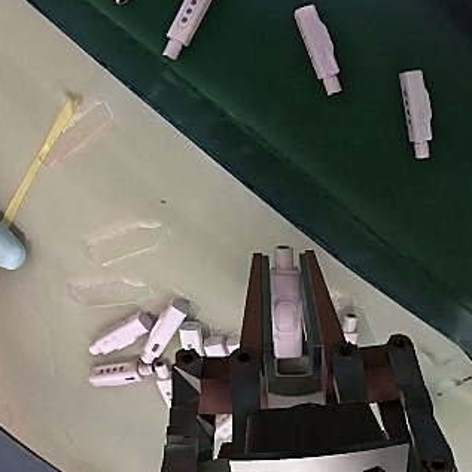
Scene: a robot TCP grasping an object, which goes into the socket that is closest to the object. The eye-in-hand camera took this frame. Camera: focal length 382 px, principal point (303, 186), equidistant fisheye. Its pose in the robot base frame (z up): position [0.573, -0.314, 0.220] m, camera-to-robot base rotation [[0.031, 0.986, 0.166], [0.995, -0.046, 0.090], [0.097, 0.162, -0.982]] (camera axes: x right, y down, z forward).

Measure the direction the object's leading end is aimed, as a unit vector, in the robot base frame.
[1.00, -0.01, 0.04]

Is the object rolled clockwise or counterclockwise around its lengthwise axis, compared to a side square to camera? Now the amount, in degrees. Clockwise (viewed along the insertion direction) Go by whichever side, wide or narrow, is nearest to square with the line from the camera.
clockwise, 0.9 degrees

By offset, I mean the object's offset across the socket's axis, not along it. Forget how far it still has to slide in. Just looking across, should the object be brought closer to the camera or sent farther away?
closer

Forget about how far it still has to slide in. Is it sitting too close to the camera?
No

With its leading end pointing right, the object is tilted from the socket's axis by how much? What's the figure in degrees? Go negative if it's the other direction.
0.9

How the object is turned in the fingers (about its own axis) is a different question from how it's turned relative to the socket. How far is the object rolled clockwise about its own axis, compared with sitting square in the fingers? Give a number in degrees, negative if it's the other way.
2.7

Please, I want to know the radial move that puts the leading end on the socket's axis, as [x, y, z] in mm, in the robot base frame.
[0.0, 1.9, 5.7]
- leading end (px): (288, 352)
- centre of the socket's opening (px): (293, 365)
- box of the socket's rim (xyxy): [276, 356, 310, 375]
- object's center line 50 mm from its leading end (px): (284, 261)
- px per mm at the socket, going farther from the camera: 1.1
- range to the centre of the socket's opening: 19.9 cm
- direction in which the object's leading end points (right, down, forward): [0.03, 0.99, 0.12]
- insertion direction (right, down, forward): [0.01, 0.99, 0.16]
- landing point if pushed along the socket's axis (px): (288, 359)
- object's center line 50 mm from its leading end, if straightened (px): (285, 262)
